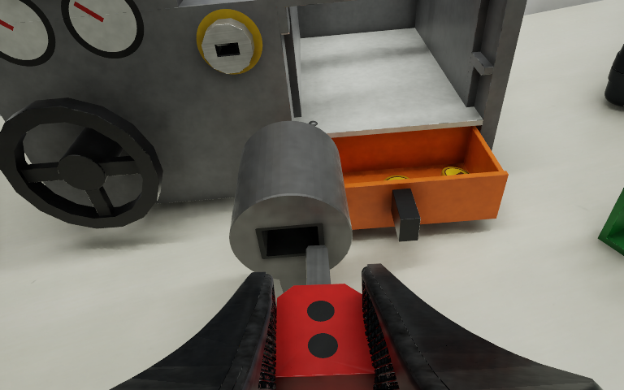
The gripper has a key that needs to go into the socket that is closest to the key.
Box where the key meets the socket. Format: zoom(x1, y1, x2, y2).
zoom(220, 150, 460, 390)
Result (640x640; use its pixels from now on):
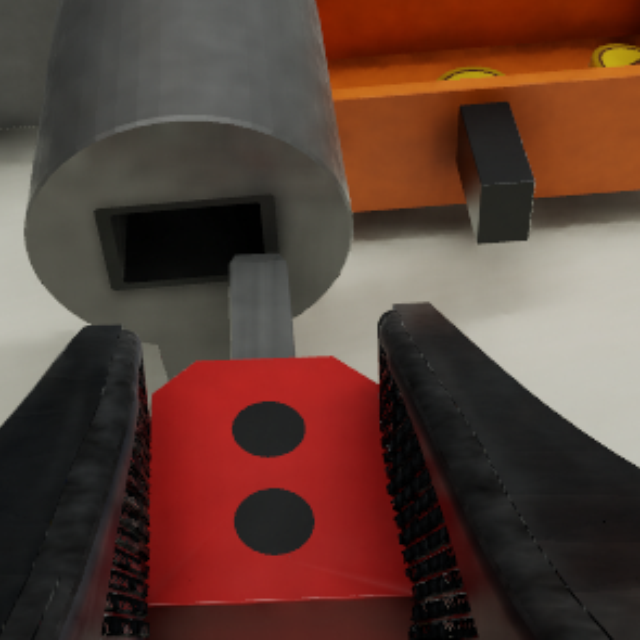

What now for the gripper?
Swing the key's rear end 8° away from the camera, pivoting on its leading end. Turn it 3° counterclockwise, as seen from its rear end. Move the key 9.3 mm left and 1.5 mm towards the camera. Then push it straight in.

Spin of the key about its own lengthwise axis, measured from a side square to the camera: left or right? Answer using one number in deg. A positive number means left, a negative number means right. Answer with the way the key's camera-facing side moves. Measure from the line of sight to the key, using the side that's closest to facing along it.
-2

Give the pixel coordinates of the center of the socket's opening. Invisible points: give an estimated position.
[190, 244]

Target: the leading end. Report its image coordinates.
[257, 256]

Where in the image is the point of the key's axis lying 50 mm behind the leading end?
[275, 567]

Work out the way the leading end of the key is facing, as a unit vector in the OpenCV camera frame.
[-0.03, -0.53, 0.85]

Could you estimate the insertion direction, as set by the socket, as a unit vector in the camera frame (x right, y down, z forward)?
[-0.04, -0.64, 0.77]

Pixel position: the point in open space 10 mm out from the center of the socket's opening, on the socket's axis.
[190, 298]

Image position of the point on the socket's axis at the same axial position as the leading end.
[190, 252]

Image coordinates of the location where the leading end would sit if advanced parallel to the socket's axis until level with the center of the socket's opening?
[256, 248]
